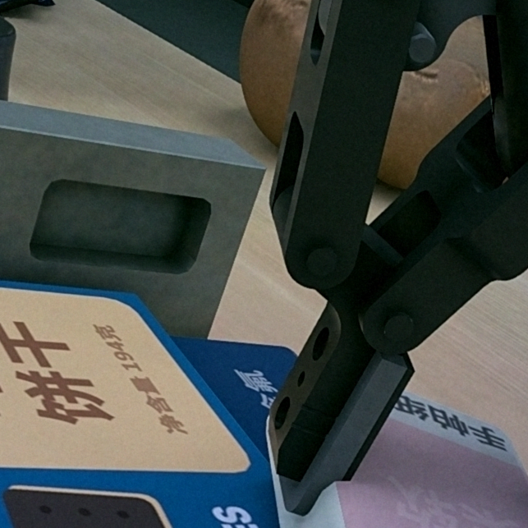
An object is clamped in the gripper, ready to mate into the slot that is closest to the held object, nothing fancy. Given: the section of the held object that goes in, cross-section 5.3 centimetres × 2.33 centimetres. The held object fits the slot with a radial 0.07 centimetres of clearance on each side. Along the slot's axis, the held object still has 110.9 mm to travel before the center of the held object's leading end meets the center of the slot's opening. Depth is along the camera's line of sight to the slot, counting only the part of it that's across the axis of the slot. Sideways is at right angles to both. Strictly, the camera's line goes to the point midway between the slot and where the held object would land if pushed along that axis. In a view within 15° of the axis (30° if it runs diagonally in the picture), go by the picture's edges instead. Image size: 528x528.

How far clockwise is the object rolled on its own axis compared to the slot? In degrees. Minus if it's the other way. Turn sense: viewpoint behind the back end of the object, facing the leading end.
5
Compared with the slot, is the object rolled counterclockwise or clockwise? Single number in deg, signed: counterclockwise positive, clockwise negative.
-5
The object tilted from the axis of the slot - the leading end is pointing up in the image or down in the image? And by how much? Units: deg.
up, 20 degrees
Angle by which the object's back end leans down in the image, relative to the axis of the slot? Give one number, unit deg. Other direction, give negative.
20
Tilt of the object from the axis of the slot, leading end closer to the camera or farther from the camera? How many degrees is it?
farther, 17 degrees
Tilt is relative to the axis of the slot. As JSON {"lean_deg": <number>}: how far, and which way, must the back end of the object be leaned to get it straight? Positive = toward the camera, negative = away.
{"lean_deg": -17}
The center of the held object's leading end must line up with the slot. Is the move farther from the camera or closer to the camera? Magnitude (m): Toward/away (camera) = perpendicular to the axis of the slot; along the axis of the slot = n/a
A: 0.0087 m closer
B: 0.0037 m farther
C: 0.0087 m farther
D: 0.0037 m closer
A
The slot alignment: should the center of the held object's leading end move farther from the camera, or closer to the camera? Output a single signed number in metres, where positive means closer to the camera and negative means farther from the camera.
0.0087
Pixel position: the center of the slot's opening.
(123, 228)
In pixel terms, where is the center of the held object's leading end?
(385, 423)
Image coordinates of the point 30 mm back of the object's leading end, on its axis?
(406, 512)
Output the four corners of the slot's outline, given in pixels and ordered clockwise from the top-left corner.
(48, 176), (216, 200), (190, 275), (24, 259)
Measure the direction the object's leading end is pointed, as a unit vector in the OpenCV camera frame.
[-0.03, -0.46, 0.89]
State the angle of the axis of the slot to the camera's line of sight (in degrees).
36 degrees
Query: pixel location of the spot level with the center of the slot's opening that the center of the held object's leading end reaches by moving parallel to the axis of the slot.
(167, 218)
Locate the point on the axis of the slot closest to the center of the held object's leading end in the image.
(331, 440)
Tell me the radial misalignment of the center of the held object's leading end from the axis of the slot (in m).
0.0139 m
